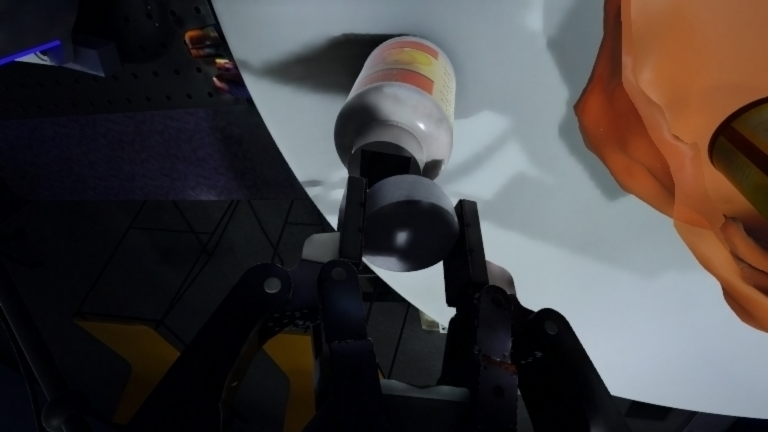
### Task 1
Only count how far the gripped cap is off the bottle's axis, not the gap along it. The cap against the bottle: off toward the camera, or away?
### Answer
away

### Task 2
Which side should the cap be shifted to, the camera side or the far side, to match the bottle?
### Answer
The camera side, 5 mm.

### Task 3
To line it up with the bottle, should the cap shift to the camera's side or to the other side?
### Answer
the camera's side

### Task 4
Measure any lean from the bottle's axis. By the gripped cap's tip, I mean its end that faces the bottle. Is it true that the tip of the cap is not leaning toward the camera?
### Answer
Yes

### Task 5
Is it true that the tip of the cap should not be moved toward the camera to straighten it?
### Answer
No

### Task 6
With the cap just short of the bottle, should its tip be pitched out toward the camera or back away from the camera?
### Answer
Out toward the camera

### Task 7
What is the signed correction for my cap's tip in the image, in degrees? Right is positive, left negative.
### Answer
12°

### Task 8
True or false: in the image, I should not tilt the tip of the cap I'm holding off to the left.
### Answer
True

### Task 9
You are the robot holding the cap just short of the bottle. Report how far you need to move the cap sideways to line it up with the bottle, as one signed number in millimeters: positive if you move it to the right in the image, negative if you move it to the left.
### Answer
-12 mm

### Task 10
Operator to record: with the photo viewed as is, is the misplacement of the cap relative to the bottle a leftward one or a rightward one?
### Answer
Rightward
